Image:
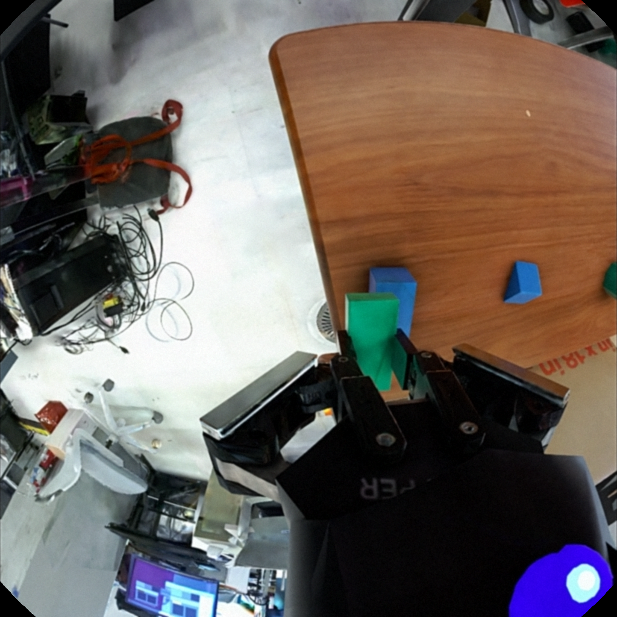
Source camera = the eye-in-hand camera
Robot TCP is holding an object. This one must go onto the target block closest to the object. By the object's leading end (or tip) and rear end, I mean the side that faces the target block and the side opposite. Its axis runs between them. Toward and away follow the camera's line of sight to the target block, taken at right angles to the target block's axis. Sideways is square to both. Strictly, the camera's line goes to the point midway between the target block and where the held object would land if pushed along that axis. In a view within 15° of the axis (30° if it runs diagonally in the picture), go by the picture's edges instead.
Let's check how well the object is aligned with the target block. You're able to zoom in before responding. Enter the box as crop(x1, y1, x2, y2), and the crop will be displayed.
crop(300, 230, 480, 410)
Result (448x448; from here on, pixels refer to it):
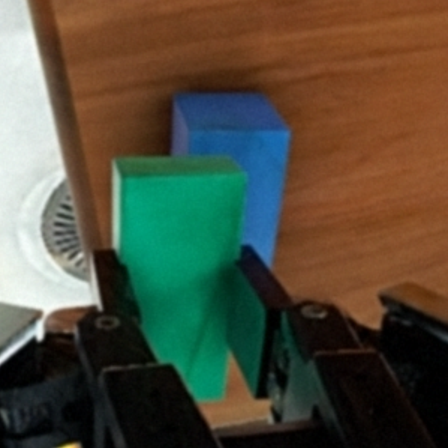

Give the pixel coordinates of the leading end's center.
(167, 271)

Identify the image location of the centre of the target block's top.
(231, 224)

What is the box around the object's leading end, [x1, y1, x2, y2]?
[108, 153, 229, 374]

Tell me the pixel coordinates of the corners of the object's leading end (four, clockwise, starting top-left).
(112, 156), (229, 153), (211, 368), (108, 374)

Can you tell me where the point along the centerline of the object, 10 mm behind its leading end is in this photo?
(174, 290)

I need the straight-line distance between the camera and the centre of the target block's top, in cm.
20.9 cm

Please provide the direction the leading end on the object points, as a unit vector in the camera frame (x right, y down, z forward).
[0.01, -0.34, 0.94]

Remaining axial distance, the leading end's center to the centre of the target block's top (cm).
3.0 cm

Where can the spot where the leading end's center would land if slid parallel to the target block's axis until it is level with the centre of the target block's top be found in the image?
(153, 210)

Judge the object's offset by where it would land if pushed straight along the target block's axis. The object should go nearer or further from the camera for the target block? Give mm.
Further, 13 mm.

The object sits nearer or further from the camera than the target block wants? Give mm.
Nearer, 13 mm.

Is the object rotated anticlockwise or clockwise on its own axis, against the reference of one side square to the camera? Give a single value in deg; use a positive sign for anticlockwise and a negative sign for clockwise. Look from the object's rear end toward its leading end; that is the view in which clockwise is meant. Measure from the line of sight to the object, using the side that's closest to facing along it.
-21.9

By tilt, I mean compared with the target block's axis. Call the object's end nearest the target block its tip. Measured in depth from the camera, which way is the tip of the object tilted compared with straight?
Away from the camera

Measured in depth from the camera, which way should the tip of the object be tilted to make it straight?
Toward the camera

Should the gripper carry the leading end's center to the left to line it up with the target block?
no

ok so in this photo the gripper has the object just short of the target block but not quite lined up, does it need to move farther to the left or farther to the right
farther to the right

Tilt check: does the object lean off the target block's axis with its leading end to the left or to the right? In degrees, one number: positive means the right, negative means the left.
-5.0

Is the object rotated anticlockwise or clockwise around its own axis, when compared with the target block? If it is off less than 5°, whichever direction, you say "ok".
ok

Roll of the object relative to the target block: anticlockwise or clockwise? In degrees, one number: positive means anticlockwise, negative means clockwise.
-0.5
